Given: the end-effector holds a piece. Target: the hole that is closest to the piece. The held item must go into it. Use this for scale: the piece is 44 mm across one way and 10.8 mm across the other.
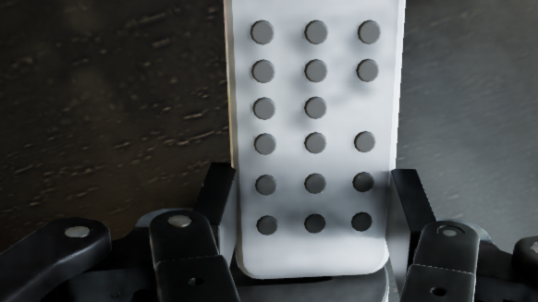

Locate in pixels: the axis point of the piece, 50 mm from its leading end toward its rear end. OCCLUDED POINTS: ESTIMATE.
(313, 105)

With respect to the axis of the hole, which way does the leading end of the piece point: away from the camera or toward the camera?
Toward

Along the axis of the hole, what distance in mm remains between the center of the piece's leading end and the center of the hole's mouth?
0.9 mm

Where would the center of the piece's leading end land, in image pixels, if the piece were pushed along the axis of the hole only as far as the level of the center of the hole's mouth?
(312, 273)

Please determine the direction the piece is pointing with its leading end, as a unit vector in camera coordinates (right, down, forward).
[-0.02, 0.91, 0.42]

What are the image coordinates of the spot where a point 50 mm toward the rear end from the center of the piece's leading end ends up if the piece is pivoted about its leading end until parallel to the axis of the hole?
(313, 110)

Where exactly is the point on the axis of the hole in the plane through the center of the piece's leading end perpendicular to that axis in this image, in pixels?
(258, 271)

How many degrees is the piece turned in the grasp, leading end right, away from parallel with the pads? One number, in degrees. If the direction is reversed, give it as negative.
2

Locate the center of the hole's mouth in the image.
(258, 273)

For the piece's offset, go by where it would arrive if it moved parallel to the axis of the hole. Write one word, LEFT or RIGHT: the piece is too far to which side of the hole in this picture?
RIGHT

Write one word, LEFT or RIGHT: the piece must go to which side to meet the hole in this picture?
LEFT

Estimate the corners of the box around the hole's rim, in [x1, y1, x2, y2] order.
[179, 259, 334, 288]

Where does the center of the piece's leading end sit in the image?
(312, 270)

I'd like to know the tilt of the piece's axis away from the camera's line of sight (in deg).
59°
